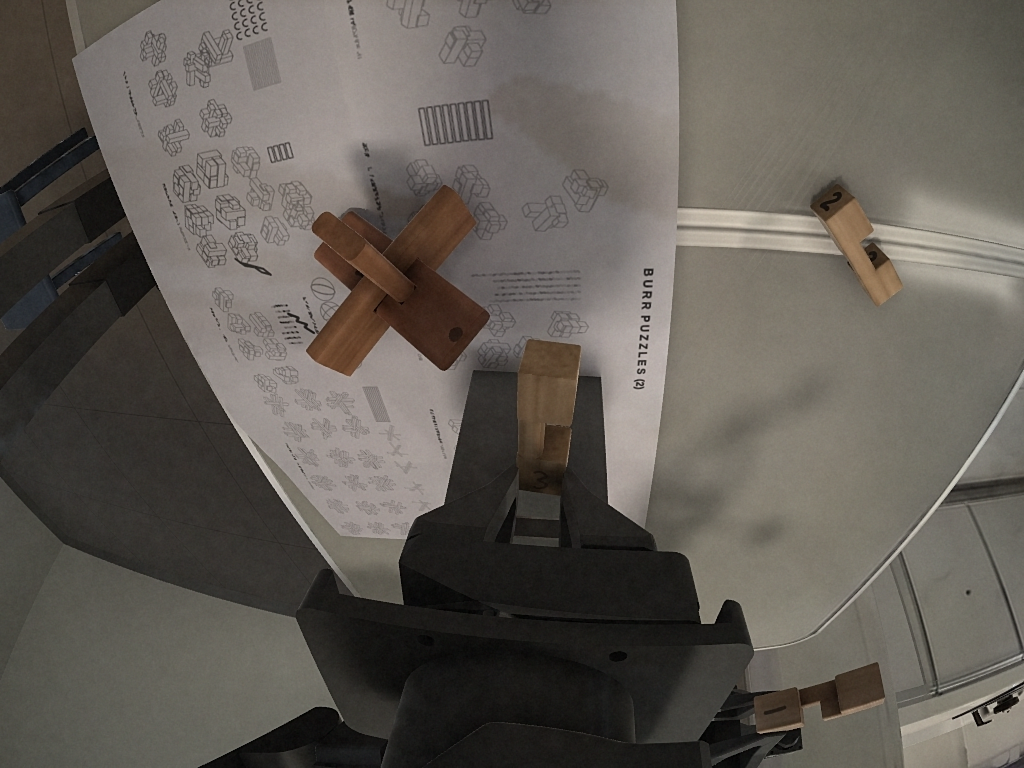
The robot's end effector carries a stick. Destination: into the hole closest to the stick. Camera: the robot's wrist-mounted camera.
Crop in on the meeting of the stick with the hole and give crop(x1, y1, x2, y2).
crop(430, 360, 640, 570)
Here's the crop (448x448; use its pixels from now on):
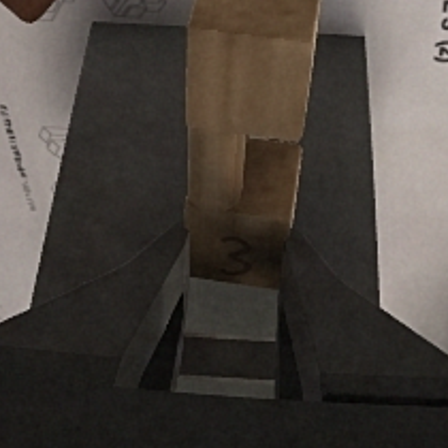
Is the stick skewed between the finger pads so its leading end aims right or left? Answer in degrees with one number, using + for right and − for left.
-0.6
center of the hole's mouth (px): [234, 290]
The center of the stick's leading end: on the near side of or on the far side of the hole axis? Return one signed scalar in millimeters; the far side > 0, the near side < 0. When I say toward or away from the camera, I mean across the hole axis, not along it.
-0.4
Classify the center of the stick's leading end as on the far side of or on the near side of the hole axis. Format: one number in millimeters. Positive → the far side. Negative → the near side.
-0.4
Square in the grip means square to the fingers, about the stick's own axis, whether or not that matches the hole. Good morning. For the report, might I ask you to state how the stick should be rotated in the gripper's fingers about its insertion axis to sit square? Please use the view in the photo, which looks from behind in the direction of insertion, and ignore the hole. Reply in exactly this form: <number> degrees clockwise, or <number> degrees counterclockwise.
5.0 degrees counterclockwise
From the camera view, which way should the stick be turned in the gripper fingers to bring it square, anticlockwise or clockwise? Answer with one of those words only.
anticlockwise
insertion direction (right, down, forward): [0.01, 0.74, 0.67]
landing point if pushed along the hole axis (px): [236, 292]
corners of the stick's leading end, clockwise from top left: [200, 203], [293, 216], [281, 293], [182, 278]
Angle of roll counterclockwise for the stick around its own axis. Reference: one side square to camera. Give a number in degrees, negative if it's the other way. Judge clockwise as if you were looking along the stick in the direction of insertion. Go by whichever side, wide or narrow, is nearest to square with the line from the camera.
-5.0
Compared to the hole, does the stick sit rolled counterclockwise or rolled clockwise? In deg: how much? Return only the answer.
clockwise, 5.8°
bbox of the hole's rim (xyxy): [177, 245, 288, 337]
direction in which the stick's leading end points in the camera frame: [0.00, 0.74, 0.67]
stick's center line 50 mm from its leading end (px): [253, 53]
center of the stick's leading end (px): [239, 247]
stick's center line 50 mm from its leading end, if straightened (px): [251, 53]
